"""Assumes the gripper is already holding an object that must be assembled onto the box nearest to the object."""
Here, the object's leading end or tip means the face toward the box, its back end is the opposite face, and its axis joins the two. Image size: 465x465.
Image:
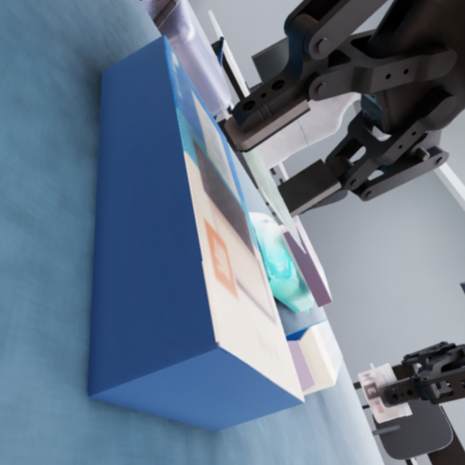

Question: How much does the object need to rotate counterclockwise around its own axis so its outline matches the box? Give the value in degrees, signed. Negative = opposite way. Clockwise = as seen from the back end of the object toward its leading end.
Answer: 0

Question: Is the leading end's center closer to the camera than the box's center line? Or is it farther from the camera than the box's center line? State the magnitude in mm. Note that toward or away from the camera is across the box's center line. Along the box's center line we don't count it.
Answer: Can't tell exactly from this view: somewhere between 5.0 mm closer and 8.0 mm farther. I'd look again from closer, or from another side.

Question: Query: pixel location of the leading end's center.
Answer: [258, 175]

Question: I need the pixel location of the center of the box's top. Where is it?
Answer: [225, 191]

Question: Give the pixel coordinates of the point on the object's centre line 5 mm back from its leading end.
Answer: [266, 171]

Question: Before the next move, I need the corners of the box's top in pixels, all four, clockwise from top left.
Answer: [164, 32], [227, 137], [307, 402], [221, 346]

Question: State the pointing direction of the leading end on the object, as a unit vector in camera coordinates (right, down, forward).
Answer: [-0.85, 0.49, 0.20]

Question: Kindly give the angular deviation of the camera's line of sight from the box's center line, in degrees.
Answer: 79 deg

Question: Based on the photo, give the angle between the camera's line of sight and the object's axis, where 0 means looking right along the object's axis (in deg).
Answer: 86 deg

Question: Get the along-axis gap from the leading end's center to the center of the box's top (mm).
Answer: 20.6 mm

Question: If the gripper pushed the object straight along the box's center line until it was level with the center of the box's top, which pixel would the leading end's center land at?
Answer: [225, 191]

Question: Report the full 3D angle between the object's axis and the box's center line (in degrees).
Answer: 6 deg
